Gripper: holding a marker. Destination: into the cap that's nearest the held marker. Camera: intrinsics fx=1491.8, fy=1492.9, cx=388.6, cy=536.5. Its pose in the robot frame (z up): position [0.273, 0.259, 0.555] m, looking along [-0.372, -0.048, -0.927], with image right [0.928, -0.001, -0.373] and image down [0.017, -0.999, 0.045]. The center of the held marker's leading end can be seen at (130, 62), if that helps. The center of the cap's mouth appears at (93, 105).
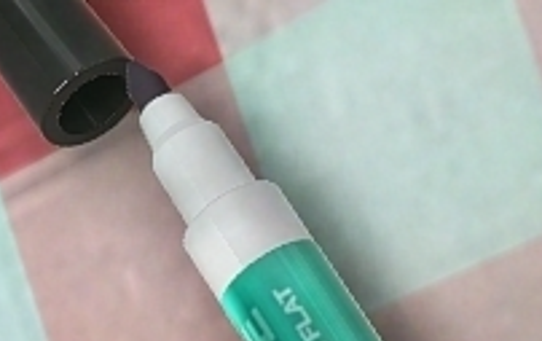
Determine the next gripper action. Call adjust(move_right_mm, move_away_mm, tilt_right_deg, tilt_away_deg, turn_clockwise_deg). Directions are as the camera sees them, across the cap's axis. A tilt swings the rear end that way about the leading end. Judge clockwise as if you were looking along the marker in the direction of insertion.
adjust(-7.5, 4.0, 4, -1, 0)
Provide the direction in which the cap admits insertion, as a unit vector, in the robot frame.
[-0.64, 0.77, 0.00]
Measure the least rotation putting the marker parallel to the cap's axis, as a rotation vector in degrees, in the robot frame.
[0, 0, 4]
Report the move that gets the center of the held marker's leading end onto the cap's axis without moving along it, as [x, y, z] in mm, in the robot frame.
[-6.4, -5.3, -1.7]
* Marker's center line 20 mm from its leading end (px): (206, 178)
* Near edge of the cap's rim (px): (79, 87)
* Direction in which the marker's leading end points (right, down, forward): [-0.53, -0.83, 0.18]
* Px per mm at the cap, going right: 7.3
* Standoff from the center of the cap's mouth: 0.9 mm
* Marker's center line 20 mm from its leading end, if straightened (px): (215, 171)
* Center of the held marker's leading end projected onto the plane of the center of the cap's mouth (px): (126, 58)
